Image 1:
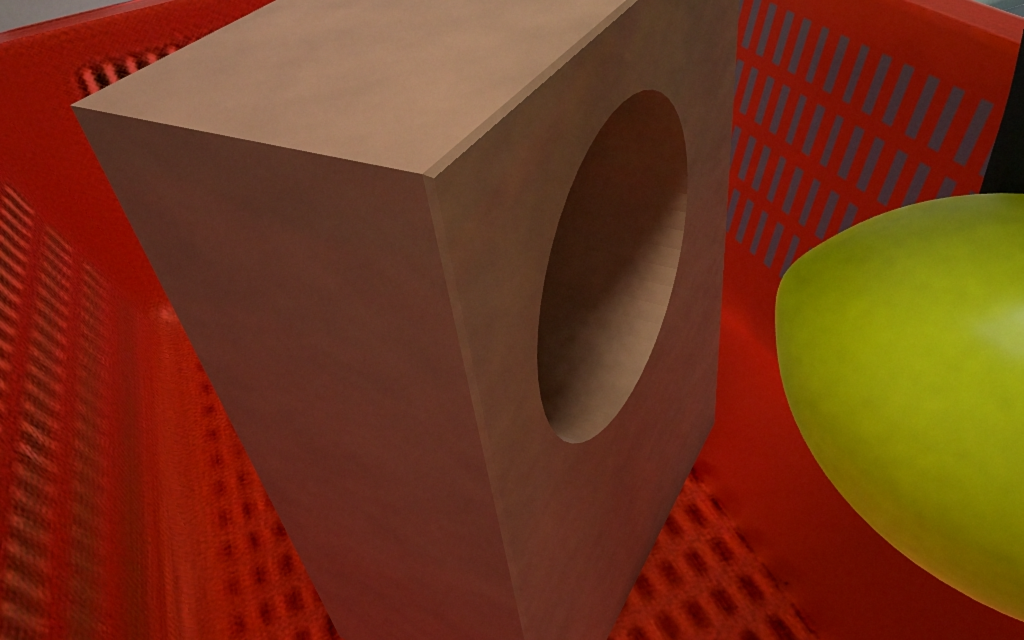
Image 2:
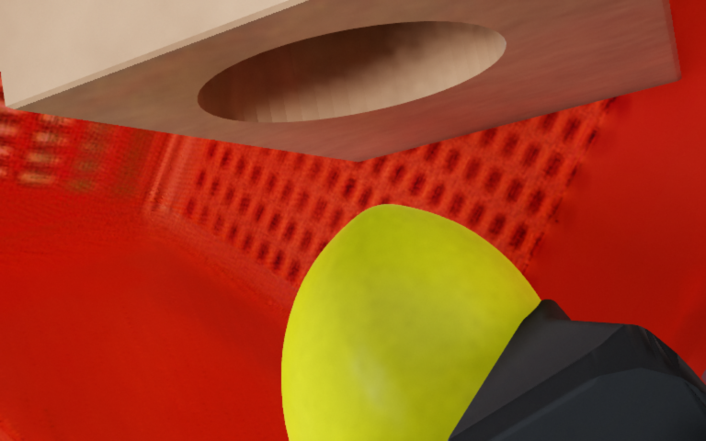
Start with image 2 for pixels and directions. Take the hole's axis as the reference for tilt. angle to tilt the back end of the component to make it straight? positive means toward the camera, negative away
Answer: +17°

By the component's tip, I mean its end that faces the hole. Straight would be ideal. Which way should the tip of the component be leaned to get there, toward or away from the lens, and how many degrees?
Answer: Away from the lens, 17°

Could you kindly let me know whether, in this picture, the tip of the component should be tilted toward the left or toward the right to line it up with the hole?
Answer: The tip should be tilted toward the right.

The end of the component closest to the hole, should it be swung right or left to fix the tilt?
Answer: It should be swung right.

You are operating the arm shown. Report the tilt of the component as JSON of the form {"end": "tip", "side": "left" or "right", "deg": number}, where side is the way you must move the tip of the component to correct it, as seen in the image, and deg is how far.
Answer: {"end": "tip", "side": "right", "deg": 4}

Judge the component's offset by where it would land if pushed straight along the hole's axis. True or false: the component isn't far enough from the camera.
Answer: True

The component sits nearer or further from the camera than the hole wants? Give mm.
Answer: Nearer, 5.0 mm.
